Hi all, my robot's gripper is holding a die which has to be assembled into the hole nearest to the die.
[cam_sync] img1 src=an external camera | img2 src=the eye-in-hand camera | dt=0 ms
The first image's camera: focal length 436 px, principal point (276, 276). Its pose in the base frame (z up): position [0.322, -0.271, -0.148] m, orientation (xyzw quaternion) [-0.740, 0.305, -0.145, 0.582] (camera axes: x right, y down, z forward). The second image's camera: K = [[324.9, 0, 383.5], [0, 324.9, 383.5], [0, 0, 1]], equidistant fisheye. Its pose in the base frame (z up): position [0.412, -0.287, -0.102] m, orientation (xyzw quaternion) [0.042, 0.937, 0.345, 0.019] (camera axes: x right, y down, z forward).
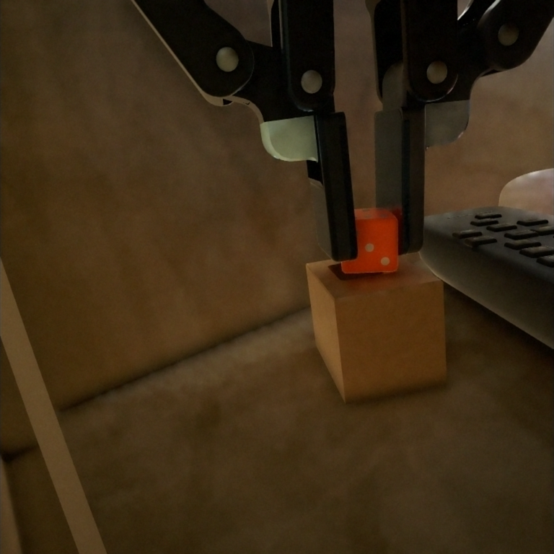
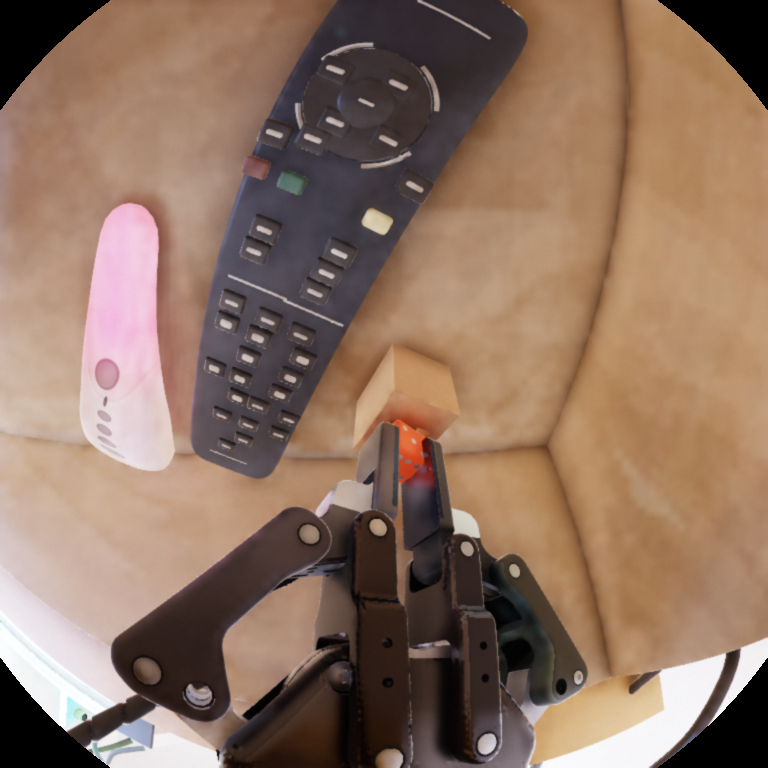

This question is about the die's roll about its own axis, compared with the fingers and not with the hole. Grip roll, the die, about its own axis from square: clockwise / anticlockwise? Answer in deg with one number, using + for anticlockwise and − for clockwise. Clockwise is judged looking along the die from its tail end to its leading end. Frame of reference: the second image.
-13
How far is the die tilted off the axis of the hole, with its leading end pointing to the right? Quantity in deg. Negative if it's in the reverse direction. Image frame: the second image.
0
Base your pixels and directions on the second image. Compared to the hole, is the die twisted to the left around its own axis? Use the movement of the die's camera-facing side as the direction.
No
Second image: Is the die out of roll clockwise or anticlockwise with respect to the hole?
Clockwise
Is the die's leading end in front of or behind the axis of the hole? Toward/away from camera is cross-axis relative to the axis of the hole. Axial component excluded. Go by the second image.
In front
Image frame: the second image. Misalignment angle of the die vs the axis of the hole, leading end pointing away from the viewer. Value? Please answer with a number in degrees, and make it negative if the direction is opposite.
5
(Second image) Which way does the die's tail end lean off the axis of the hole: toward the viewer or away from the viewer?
Toward
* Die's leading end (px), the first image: (367, 264)
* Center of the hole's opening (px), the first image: (362, 268)
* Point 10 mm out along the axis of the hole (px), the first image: (359, 235)
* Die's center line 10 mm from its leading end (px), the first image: (367, 231)
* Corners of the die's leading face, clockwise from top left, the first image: (340, 257), (391, 255), (398, 272), (342, 275)
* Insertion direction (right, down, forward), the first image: [0.14, 0.95, 0.28]
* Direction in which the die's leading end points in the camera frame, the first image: [0.09, 0.93, 0.35]
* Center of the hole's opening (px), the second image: (399, 438)
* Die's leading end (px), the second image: (399, 437)
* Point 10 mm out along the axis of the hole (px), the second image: (400, 458)
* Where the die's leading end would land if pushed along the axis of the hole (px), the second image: (399, 435)
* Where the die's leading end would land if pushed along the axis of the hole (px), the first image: (368, 268)
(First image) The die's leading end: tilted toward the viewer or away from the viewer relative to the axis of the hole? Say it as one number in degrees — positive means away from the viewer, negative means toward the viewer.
4
